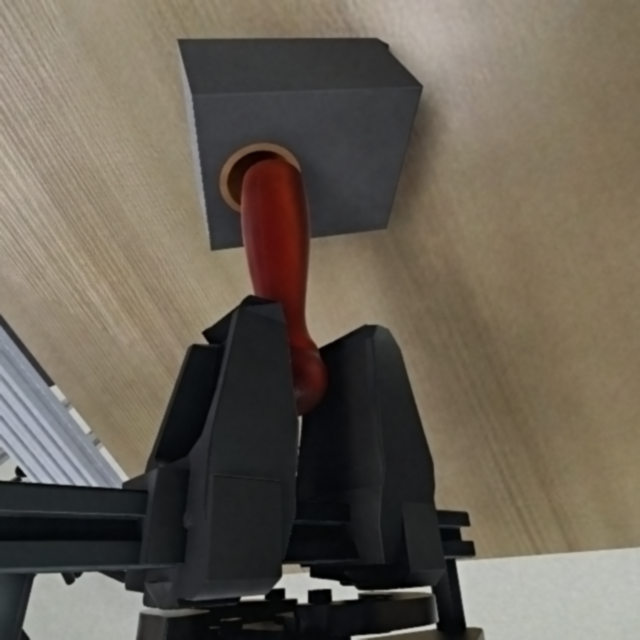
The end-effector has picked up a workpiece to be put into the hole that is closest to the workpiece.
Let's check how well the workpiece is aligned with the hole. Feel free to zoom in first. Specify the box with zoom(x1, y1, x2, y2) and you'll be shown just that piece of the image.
zoom(110, 30, 420, 340)
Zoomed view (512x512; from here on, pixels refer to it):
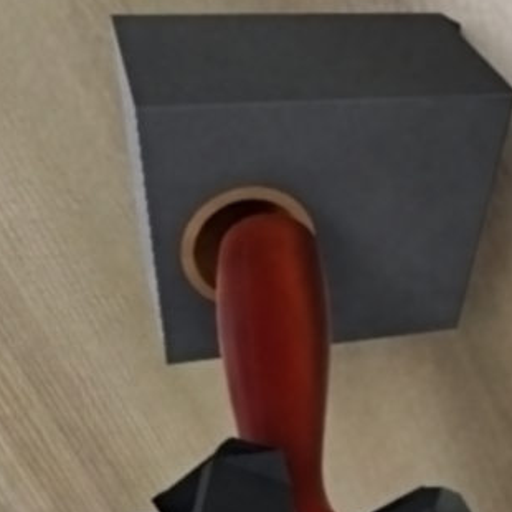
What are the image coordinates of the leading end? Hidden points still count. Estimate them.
(269, 252)
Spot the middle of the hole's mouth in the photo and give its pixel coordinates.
(249, 251)
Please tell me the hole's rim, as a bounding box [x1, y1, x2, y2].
[193, 198, 304, 297]
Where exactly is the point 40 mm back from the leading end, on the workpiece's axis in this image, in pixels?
(281, 434)
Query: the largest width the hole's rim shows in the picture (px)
112 px
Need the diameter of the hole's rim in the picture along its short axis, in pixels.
97 px
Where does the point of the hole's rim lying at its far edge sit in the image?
(266, 293)
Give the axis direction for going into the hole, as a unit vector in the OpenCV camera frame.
[-0.29, -0.75, 0.59]
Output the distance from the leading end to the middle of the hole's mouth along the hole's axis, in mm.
7.1 mm
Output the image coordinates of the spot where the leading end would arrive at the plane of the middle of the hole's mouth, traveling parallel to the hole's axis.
(261, 230)
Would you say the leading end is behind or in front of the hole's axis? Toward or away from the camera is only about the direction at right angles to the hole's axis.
In front
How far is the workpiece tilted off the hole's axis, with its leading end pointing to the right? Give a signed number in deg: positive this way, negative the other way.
12
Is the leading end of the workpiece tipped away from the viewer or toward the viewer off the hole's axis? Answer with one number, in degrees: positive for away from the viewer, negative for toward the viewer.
-5
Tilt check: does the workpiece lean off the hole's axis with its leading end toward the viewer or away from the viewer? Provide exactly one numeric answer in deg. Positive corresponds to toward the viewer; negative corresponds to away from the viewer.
5
